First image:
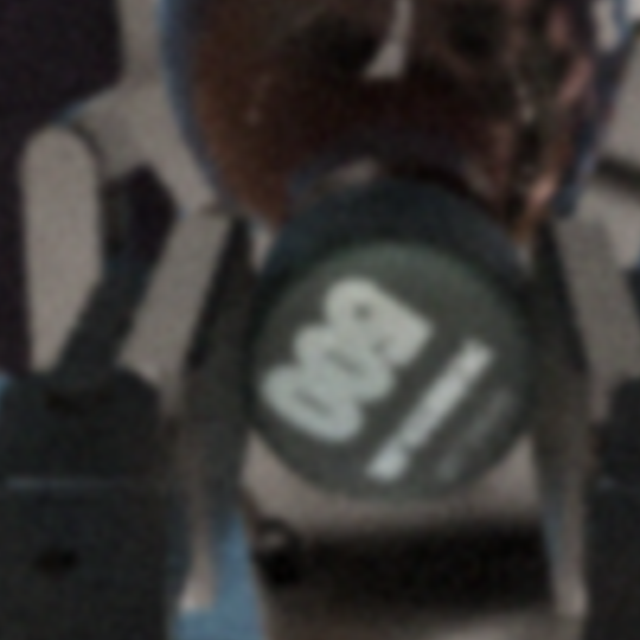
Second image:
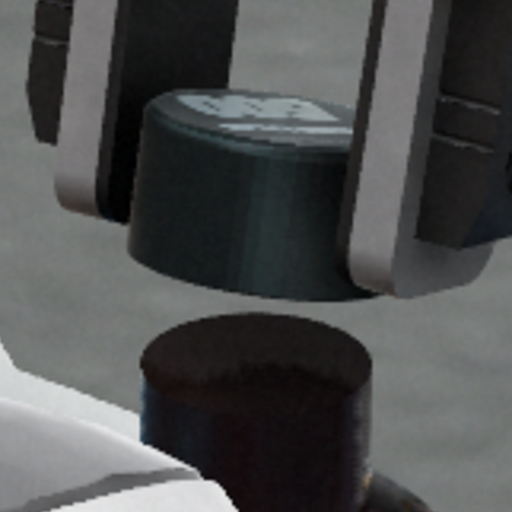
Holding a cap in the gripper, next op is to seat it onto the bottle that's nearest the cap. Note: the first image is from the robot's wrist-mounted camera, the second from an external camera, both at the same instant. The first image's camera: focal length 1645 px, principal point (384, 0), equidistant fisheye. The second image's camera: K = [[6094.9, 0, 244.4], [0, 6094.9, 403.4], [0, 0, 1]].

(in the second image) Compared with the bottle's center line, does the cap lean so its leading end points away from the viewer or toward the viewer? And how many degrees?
Toward, 12 degrees

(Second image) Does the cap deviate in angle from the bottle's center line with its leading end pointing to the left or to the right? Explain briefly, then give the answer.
Leading end at (260, 266)
10 mm back along its center line: (274, 172)
If it were straight, that would be at (262, 177)
The difference has a component of 11.7 px to the right
At about 9.8 px/mm, that's 11.7 / 9.8 = 1.2 mm
Its rear end leans asin(1.2 / 10) = 7° that way, so its leading end points to the left
Final answer: Left

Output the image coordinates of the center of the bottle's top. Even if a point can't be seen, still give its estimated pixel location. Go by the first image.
(392, 253)

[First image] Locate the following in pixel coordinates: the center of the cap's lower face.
(391, 311)

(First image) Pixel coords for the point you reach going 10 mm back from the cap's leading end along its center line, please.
(390, 354)

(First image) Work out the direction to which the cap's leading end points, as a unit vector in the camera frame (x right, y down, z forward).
[0.02, -0.23, 0.97]

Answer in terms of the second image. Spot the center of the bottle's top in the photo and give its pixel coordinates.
(256, 362)

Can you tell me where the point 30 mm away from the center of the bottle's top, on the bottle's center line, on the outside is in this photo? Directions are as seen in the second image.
(259, 95)

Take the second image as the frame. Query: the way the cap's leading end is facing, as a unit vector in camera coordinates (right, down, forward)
[-0.13, 0.96, 0.24]

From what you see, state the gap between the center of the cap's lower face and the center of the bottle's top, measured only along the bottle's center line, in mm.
10.7 mm

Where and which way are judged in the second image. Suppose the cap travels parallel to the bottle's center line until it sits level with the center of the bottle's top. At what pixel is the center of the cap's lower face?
(259, 360)

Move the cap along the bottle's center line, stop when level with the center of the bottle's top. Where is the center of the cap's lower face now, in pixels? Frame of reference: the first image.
(392, 248)

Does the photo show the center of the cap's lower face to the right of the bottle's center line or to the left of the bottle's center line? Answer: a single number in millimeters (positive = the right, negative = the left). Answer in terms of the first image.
0.0

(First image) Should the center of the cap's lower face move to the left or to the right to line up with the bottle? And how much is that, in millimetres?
0.0 mm
